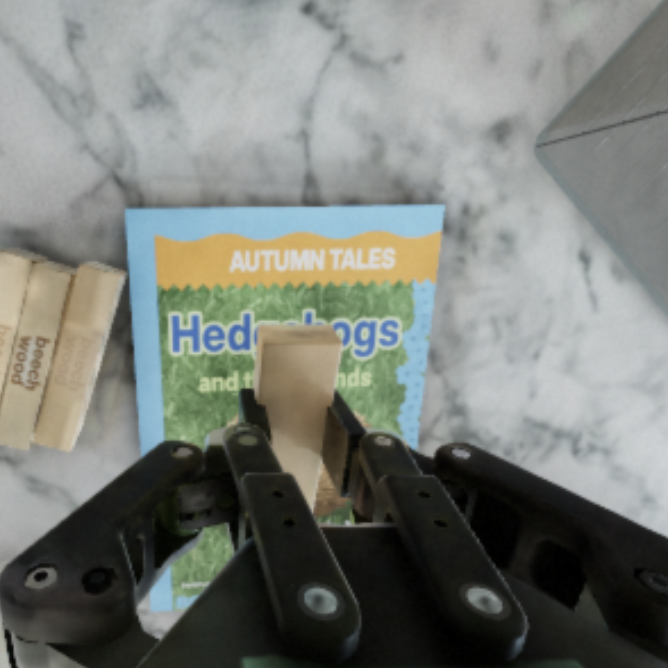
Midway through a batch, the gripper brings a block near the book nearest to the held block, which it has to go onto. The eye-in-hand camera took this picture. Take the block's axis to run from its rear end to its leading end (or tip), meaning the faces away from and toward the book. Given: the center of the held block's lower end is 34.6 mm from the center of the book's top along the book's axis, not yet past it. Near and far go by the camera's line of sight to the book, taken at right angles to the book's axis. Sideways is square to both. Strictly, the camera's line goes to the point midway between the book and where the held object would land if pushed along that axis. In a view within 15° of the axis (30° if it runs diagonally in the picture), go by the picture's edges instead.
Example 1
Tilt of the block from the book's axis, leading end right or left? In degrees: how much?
10° right
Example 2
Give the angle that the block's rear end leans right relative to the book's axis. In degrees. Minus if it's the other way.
-10
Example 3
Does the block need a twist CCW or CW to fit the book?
It needs a 2° twist CCW.
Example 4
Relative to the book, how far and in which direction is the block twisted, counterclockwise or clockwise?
It's twisted 2° clockwise.
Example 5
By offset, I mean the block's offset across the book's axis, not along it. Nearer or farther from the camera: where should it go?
farther
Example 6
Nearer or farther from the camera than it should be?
nearer
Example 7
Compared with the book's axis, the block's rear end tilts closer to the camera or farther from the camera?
farther
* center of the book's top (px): [282, 430]
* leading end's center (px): [283, 416]
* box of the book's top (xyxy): [123, 204, 445, 614]
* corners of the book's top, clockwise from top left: [123, 208], [445, 204], [401, 596], [149, 614]
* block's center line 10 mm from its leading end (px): [287, 432]
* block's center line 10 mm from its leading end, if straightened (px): [289, 426]
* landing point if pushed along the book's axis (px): [266, 388]
